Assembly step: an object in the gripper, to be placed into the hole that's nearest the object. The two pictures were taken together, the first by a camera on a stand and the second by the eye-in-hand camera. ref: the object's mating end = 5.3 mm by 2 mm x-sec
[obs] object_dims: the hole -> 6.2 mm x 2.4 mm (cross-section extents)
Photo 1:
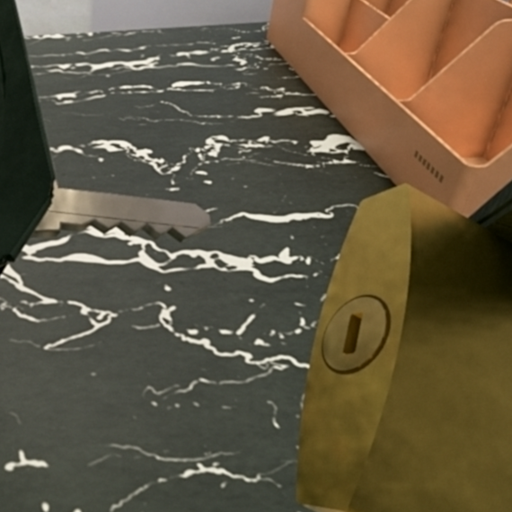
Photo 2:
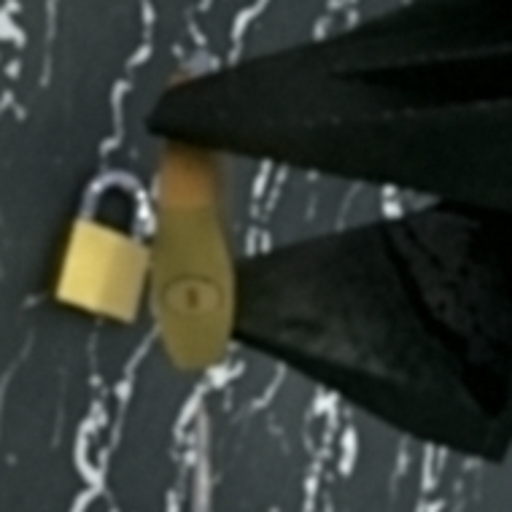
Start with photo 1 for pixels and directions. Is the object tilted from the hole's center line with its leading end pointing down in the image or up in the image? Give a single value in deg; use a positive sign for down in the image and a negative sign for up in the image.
-19.3
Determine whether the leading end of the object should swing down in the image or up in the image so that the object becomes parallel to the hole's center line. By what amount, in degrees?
Down, 19.3°
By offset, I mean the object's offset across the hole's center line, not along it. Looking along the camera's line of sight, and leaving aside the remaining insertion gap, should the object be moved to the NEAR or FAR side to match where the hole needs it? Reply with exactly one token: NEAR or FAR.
FAR
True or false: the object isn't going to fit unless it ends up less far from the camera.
False
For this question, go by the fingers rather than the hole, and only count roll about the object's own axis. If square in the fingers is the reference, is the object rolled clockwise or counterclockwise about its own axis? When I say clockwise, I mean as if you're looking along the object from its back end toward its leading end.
Counterclockwise
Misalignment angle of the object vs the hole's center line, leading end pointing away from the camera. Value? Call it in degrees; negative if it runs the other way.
10.2
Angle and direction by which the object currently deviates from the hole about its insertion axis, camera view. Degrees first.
12.1° counterclockwise
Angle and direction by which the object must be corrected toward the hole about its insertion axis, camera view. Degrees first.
12.1° clockwise
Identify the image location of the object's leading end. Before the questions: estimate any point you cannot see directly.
[206, 221]
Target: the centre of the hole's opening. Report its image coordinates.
[352, 333]
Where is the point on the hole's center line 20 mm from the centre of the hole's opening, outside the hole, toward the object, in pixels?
[229, 269]
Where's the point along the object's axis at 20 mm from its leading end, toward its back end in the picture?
[62, 205]
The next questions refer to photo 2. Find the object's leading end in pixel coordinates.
[203, 401]
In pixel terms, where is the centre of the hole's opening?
[192, 297]
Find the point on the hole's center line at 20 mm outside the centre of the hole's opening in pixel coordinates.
[189, 382]
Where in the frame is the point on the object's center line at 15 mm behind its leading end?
[201, 489]
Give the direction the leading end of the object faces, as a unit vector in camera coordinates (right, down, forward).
[0.01, -0.96, 0.28]
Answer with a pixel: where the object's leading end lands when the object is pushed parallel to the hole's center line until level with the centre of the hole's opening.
[206, 286]
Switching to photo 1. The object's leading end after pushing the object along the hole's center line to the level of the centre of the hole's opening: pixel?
[373, 308]
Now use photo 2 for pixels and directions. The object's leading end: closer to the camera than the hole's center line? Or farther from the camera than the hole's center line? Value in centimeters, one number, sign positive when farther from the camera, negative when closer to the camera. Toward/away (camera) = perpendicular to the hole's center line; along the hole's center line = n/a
-0.35
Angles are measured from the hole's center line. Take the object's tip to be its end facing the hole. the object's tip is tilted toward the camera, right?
yes
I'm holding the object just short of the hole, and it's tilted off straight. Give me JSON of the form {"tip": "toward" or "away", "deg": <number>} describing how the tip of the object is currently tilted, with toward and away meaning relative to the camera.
{"tip": "toward", "deg": 21.7}
